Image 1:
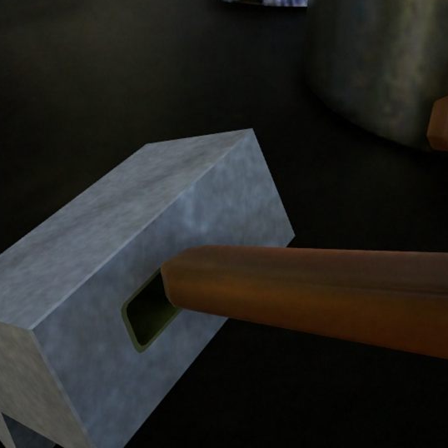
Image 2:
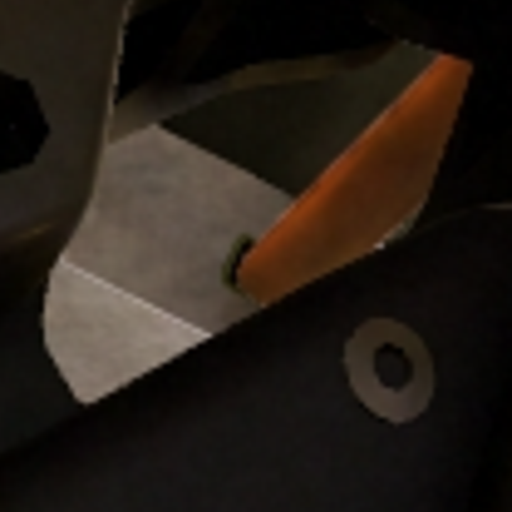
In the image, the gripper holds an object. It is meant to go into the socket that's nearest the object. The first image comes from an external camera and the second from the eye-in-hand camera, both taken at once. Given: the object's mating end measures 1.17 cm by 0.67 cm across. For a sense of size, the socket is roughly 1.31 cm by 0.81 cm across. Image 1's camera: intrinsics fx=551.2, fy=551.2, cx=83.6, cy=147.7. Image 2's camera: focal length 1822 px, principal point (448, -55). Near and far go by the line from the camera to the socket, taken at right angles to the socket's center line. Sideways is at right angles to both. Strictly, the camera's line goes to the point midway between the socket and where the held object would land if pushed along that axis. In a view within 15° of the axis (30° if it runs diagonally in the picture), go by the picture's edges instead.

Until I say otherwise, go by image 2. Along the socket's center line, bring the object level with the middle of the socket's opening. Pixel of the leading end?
(250, 308)
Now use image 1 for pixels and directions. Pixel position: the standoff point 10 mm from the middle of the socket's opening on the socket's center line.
(201, 313)
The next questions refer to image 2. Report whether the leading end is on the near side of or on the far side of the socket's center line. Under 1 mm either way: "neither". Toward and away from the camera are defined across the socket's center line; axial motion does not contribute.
near side
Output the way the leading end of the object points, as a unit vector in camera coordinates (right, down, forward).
[-0.48, 0.55, 0.68]
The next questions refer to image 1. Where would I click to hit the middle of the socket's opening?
(155, 305)
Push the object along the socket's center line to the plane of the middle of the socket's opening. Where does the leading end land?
(148, 269)
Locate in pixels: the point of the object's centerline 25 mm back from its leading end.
(324, 291)
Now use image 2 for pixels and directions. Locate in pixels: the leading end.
(268, 290)
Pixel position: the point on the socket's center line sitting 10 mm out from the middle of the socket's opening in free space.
(304, 249)
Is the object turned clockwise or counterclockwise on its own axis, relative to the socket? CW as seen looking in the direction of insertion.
clockwise
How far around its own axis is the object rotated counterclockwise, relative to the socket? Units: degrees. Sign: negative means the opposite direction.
-12
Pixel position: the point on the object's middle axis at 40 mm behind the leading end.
(404, 148)
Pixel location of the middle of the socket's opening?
(274, 279)
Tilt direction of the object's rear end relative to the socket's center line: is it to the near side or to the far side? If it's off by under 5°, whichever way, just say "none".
none
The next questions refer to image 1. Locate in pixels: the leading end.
(175, 272)
